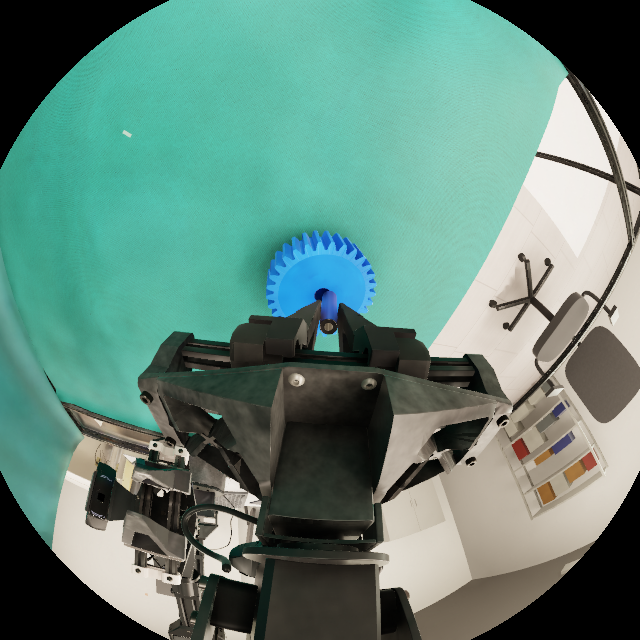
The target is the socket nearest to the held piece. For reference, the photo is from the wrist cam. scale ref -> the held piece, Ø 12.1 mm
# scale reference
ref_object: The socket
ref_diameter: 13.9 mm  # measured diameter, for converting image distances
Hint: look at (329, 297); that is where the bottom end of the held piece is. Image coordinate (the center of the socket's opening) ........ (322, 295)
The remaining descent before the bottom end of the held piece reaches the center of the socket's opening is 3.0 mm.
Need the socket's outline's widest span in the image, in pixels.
16 px

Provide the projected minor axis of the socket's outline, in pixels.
13 px

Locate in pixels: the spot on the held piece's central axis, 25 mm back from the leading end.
(329, 309)

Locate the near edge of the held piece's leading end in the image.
(327, 290)

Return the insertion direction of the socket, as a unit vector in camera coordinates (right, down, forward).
[-0.13, -0.61, 0.78]

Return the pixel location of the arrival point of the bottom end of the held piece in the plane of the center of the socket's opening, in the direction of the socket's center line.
(328, 295)

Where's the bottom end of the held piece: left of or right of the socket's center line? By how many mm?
Right, 5.2 mm

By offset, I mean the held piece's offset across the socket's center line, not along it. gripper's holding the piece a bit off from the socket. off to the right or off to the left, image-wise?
to the right

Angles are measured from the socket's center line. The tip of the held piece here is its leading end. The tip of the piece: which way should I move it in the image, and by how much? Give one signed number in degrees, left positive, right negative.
7°

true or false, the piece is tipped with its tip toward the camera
false

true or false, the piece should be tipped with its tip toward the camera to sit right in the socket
true

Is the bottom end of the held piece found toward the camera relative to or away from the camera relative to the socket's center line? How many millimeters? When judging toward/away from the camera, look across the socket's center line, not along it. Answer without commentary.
Away, 1.6 mm

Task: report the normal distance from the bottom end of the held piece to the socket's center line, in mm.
5.4 mm
